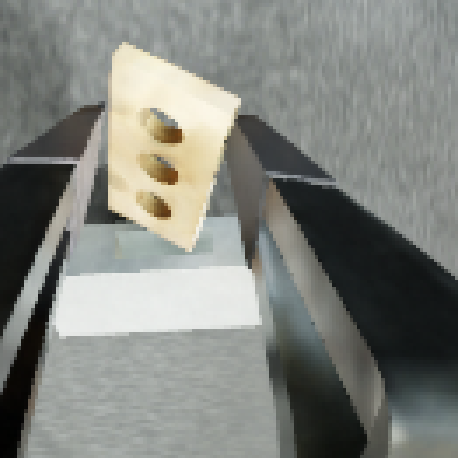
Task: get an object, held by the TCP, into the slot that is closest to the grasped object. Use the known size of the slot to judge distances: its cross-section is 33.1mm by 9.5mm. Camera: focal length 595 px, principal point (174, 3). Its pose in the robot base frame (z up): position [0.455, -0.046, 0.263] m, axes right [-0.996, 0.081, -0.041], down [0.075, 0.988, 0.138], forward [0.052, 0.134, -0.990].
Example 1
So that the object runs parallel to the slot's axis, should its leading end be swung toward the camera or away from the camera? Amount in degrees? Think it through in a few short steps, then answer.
Leading end at (152, 221)
50 mm back along its center line: (167, 130)
If it were straight, that would be at (129, 120)
The difference has a component of 15.6 px toward the camera
At about 3.22 px/mm, that's 15.6 / 3.22 = 4.8 mm
Its back end leans asin(4.8 / 50) = 6° that way, so its leading end points away from the camera
Final answer: 6° toward
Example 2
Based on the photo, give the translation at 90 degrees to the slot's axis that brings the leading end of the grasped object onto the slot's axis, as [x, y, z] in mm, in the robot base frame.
[-1.0, -2.9, -4.5]
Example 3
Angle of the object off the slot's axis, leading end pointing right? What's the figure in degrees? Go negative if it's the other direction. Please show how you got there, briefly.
Leading end at (152, 221)
50 mm back along its center line: (167, 130)
If it were straight, that would be at (129, 120)
The difference has a component of 34.9 px right
At about 4.03 px/mm, that's 34.9 / 4.03 = 8.7 mm
Its back end leans asin(8.7 / 50) = 10° that way, so its leading end points left
Final answer: -10
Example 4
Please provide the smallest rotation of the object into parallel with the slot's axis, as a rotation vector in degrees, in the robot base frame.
[3, 6, 9]
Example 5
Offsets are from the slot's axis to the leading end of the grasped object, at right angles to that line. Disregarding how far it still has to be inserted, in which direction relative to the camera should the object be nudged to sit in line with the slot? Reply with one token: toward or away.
away
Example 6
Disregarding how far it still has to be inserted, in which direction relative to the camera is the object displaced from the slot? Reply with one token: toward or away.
toward
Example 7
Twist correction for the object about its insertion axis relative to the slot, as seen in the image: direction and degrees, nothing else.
counterclockwise 28°
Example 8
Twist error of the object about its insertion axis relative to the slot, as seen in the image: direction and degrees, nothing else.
clockwise 28°
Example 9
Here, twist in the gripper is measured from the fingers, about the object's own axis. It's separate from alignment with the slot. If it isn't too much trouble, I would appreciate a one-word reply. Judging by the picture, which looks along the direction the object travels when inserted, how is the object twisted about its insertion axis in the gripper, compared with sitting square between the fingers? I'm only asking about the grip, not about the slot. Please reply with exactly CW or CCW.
CW
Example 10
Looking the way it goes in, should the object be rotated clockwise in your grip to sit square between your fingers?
No
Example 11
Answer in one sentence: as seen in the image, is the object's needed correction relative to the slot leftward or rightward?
Its needed correction is rightward.
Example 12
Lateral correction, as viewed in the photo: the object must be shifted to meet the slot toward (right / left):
Right
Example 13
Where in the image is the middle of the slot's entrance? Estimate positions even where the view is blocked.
(163, 242)
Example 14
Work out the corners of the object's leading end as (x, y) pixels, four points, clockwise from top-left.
(117, 193), (197, 237), (189, 252), (108, 207)
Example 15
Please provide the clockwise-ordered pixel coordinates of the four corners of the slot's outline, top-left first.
(115, 232), (211, 226), (213, 253), (114, 259)
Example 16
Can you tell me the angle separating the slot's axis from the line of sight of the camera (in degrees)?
28
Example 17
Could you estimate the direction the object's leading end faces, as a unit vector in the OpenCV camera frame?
[-0.10, 0.71, 0.70]
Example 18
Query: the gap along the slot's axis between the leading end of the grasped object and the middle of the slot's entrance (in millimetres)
23.6
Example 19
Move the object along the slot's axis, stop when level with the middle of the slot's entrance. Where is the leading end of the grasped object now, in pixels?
(160, 258)
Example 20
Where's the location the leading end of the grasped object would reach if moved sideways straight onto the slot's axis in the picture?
(155, 205)
